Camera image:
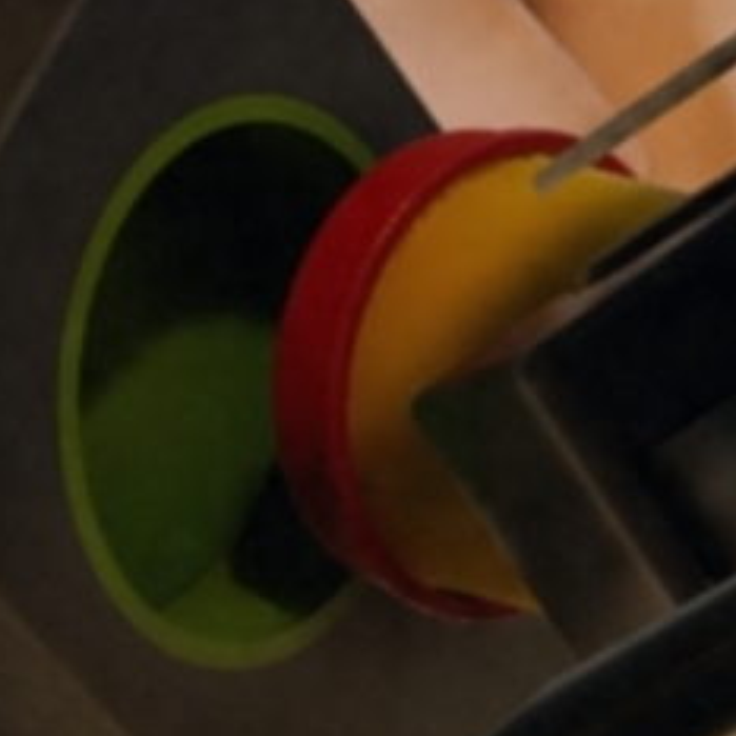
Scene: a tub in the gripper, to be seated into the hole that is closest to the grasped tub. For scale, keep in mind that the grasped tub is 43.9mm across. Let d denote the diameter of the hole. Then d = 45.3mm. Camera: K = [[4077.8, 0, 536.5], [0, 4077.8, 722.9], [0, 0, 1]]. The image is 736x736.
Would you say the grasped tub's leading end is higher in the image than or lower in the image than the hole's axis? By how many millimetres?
higher, 3.7 mm
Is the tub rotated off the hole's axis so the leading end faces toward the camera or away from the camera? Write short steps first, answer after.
Leading end at [445, 360]
10 mm back along its center line: [522, 380]
If it were straight, that would be at [534, 368]
The difference has a component of 9.7 px toward the camera
At about 6.72 px/mm, that's 9.7 / 6.72 = 1.4 mm
Its tail end leans asin(1.4 / 10) = 8° that way, so its leading end points away from the camera
=> away
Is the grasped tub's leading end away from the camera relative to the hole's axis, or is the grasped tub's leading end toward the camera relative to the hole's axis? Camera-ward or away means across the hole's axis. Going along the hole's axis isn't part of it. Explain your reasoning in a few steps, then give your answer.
Leading end at [445, 360], hole at [256, 384]
Gap along the axis ≈ 4.9 mm
Pushed straight in, it lands at [401, 356]
Its miss has a component of 142.5 px away from the camera
Scale that way ≈ 7.13 px/mm
Offset = 142.5 / 7.13 = 20.0 mm
=> away
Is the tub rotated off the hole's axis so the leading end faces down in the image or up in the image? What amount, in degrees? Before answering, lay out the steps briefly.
Leading end at [445, 360]
10 mm back along its center line: [522, 380]
If it were straight, that would be at [534, 368]
The difference has a component of 12.5 px down in the image
At about 11.37 px/mm, that's 12.5 / 11.37 = 1.1 mm
Its tail end leans asin(1.1 / 10) = 6° that way, so its leading end points up in the image
=> up, 6°
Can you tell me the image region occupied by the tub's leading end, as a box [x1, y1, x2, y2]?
[267, 126, 609, 588]
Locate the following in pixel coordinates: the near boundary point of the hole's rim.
[78, 368]
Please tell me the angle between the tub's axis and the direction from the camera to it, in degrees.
44°
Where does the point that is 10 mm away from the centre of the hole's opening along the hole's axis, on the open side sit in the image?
[345, 393]
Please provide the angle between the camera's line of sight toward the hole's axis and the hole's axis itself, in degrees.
50°
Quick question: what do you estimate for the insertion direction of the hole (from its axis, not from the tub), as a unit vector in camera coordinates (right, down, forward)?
[-0.80, -0.13, 0.58]
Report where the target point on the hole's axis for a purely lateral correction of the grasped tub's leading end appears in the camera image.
[300, 388]
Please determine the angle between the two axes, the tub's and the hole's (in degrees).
10°
